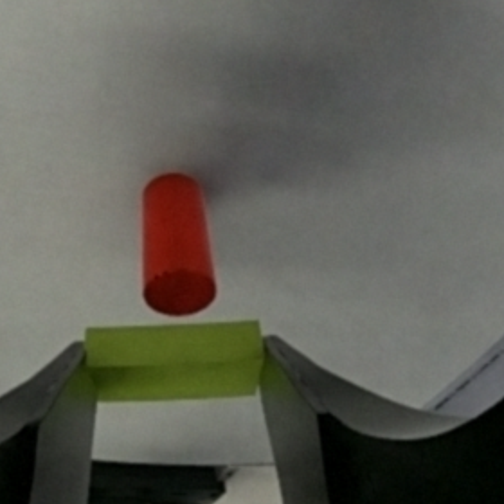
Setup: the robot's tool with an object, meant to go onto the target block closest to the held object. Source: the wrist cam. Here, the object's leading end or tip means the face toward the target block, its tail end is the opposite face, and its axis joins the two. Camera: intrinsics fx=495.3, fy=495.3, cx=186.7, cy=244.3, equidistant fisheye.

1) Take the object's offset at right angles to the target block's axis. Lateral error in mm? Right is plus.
-3 mm

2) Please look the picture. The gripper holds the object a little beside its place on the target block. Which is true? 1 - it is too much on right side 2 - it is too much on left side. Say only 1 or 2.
2

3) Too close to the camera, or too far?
Too far.

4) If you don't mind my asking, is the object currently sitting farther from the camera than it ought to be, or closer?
farther

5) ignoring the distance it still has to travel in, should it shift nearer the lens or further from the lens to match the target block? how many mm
nearer the lens, 2 mm

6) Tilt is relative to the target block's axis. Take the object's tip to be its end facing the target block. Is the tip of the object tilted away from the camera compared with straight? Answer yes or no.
no
